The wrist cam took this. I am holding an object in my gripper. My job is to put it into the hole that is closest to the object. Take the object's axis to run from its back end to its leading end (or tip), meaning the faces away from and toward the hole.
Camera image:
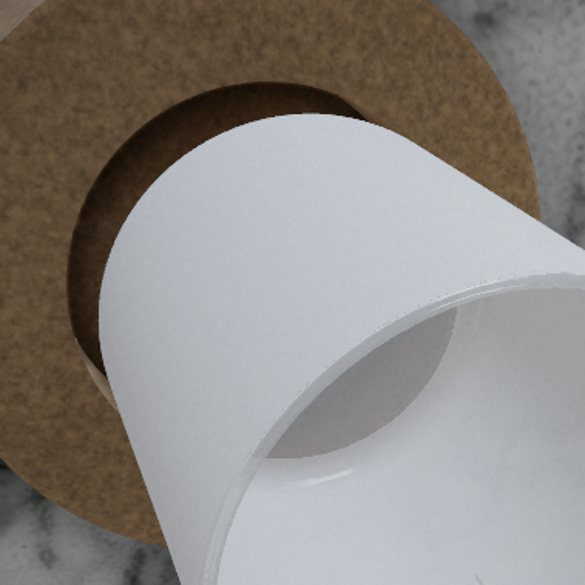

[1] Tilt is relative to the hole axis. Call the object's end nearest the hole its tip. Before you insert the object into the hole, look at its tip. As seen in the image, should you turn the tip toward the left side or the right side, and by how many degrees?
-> The left side, 2.0 degrees
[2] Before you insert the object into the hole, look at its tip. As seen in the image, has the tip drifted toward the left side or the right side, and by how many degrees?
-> The right side, 2.0 degrees
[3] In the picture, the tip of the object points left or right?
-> right
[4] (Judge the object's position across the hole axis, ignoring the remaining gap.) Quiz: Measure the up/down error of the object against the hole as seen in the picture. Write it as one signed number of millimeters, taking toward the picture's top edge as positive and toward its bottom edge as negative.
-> +3.2 mm
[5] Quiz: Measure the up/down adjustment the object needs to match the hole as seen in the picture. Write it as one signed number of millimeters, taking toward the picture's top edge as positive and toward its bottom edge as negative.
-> -3.2 mm
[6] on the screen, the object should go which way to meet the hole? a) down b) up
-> a
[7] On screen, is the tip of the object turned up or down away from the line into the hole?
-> up
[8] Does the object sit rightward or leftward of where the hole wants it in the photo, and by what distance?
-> Leftward, 1.5 mm
